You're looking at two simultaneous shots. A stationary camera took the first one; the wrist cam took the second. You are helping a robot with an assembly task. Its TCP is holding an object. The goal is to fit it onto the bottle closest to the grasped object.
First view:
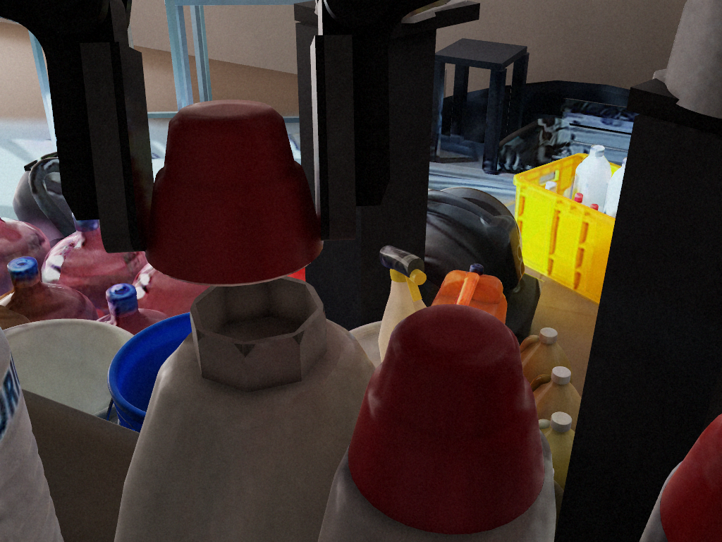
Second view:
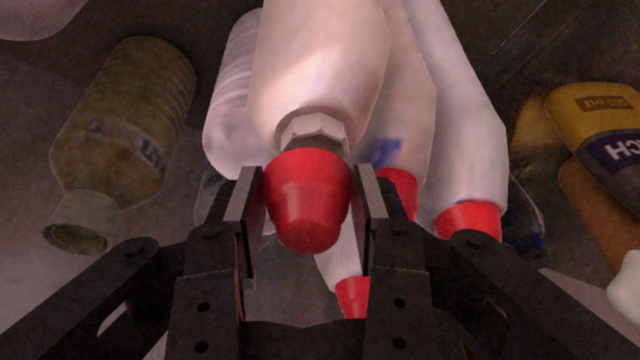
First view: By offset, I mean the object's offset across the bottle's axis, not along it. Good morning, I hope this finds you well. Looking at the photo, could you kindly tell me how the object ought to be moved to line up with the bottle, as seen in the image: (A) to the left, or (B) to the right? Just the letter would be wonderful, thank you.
B

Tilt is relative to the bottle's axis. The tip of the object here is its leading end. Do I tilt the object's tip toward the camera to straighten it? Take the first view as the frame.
No.

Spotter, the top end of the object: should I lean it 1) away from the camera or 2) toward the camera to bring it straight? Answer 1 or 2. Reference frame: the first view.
2

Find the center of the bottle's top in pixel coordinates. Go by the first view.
(257, 305)

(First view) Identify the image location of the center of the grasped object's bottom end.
(236, 249)

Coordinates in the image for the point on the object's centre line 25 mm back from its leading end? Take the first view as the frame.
(227, 126)

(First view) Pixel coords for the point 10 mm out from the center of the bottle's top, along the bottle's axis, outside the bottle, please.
(253, 264)

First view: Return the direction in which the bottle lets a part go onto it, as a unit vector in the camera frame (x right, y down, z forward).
[0.00, 0.86, 0.50]

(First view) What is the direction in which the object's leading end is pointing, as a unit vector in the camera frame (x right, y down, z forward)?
[0.00, 0.90, 0.43]

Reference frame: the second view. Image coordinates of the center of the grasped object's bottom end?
(307, 181)

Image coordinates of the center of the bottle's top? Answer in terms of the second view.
(315, 157)

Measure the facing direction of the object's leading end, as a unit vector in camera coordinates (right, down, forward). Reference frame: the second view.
[-0.03, -0.69, 0.73]

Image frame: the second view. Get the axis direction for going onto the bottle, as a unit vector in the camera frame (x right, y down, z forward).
[-0.02, -0.75, 0.67]

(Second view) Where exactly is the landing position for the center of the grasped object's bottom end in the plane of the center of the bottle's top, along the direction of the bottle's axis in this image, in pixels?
(307, 157)

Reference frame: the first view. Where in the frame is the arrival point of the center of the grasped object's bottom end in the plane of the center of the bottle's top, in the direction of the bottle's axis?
(241, 305)
